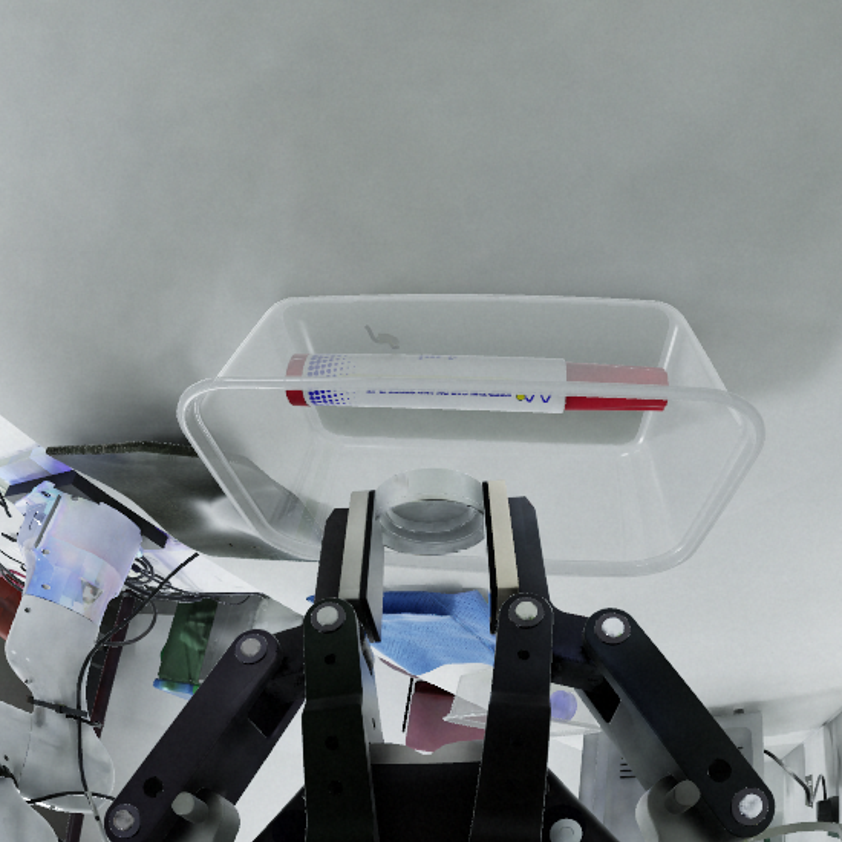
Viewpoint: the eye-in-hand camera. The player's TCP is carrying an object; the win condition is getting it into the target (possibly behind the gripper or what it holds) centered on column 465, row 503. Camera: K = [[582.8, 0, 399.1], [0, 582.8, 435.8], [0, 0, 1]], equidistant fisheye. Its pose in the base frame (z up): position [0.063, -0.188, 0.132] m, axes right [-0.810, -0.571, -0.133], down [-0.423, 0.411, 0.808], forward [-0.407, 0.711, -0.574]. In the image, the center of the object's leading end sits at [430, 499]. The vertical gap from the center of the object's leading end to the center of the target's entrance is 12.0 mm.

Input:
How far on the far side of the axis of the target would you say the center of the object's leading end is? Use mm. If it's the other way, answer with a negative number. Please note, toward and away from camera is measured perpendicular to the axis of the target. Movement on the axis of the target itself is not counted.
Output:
-22.2

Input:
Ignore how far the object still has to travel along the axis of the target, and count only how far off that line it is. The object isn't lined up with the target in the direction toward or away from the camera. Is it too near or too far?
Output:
Too near

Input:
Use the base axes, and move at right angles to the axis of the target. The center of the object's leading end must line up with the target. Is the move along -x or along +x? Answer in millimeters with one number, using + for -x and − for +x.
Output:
21.8

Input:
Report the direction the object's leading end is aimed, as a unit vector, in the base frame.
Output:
[0.08, 0.10, -0.99]

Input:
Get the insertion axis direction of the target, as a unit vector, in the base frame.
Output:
[0.00, 0.00, -1.00]

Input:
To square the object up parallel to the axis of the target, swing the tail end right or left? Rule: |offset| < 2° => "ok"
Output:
Left

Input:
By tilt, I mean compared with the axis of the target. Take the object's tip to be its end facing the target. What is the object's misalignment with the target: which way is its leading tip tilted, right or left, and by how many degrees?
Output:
Left, 7 degrees

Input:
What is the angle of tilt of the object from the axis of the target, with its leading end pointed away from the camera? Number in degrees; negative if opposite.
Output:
2

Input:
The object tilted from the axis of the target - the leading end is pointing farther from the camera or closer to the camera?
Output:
Farther

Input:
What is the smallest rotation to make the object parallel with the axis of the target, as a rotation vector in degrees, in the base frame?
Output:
[-6, 5, 0]

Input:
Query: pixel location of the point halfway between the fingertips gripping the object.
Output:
[430, 504]

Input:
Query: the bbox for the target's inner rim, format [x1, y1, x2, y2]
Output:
[161, 389, 778, 576]

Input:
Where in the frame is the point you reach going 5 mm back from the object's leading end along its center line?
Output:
[430, 514]

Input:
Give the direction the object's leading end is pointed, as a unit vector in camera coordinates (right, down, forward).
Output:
[0.01, -0.79, 0.61]

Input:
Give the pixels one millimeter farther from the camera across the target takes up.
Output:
1.5

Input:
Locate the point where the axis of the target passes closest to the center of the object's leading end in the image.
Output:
[462, 537]

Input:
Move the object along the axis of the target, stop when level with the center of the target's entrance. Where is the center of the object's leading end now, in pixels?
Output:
[434, 462]

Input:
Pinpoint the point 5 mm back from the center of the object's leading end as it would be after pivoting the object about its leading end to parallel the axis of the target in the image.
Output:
[428, 514]
